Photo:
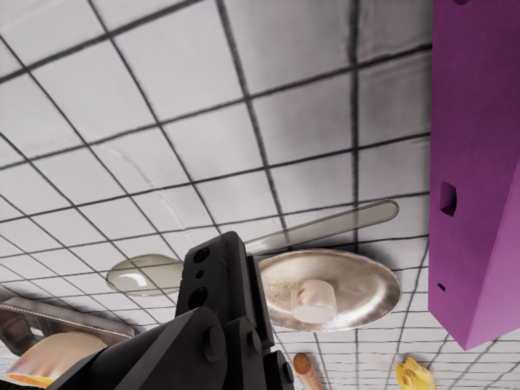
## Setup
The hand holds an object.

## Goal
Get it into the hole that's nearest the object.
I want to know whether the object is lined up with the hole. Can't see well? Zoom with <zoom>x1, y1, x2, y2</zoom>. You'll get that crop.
<zoom>280, 80, 490, 290</zoom>
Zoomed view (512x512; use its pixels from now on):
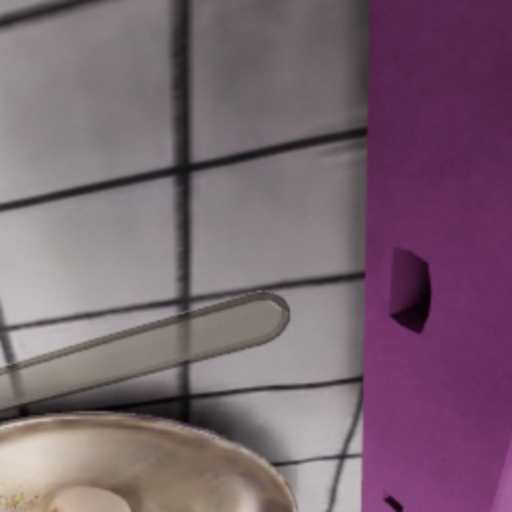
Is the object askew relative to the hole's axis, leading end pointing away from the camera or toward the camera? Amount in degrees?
toward, 9°
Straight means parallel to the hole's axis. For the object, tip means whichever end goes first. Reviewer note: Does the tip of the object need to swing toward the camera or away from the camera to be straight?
The tip needs to swing 9° away from the camera.
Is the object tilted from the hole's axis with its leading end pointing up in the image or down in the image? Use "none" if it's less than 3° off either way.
down
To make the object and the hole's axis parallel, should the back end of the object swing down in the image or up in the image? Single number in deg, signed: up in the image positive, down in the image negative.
-11
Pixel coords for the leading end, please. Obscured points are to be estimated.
[291, 311]
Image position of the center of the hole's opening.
[409, 293]
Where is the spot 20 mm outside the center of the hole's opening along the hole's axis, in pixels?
[277, 356]
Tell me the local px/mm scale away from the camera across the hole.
4.7
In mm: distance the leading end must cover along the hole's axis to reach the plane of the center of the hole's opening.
15 mm
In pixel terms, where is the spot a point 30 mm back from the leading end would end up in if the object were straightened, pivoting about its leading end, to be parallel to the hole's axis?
[100, 402]
